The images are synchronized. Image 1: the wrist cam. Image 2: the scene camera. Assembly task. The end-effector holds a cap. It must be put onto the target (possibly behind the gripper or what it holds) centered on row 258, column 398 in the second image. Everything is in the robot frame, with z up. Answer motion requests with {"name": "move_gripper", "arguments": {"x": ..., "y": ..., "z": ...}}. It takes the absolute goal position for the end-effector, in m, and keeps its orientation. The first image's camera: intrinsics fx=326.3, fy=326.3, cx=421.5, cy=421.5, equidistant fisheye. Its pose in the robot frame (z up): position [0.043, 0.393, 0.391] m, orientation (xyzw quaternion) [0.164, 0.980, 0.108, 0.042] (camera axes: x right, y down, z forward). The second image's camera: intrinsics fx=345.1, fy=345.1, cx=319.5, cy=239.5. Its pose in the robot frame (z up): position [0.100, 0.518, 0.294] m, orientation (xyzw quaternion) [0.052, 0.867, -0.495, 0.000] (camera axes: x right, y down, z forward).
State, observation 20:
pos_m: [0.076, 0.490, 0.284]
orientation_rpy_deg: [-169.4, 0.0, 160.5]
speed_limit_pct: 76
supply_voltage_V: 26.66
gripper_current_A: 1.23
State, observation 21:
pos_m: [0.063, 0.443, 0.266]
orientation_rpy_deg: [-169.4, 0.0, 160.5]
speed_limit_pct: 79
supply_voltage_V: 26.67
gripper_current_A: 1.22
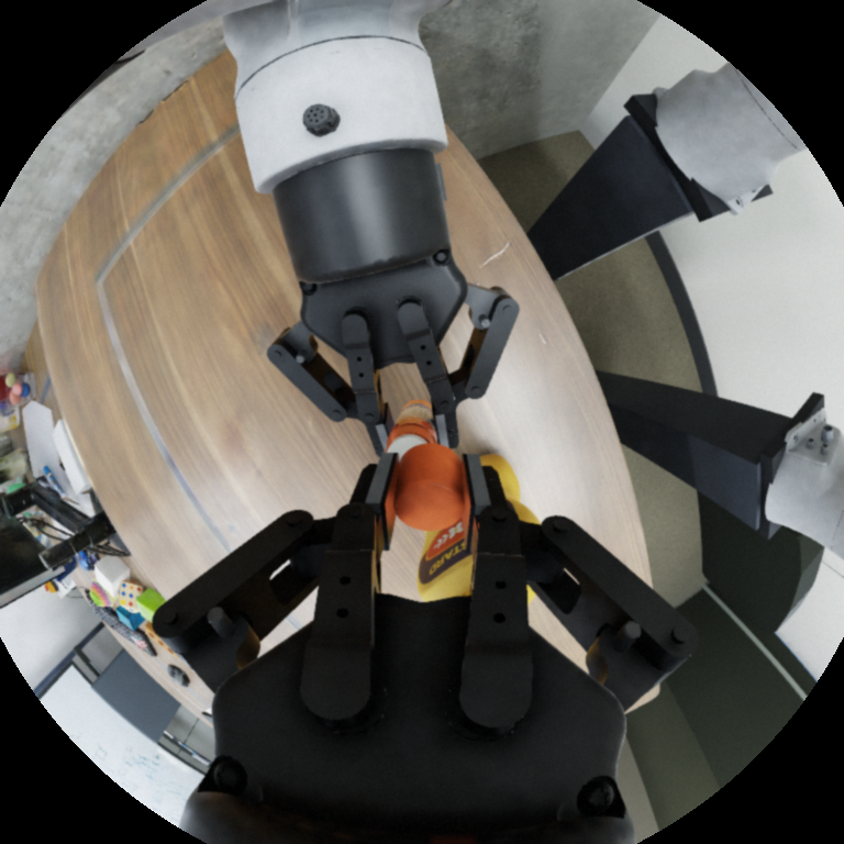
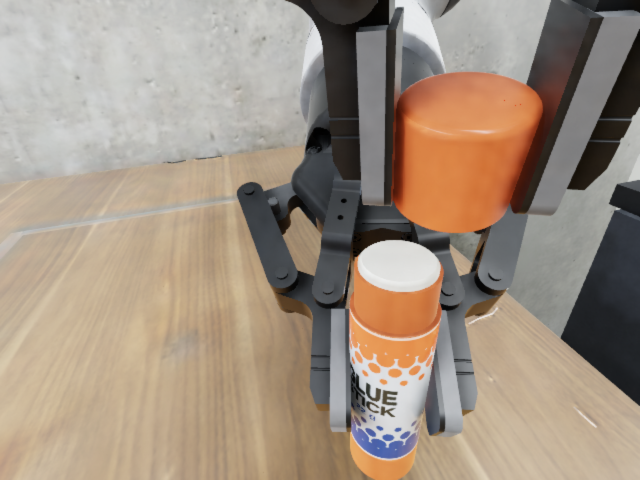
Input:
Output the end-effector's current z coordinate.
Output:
0.266 m
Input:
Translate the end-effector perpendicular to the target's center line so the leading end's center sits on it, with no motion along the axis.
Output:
{"name": "move_gripper", "arguments": {"x": 0.074, "y": 0.441, "z": 0.266}}
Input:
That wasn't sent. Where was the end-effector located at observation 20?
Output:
[0.076, 0.490, 0.284]
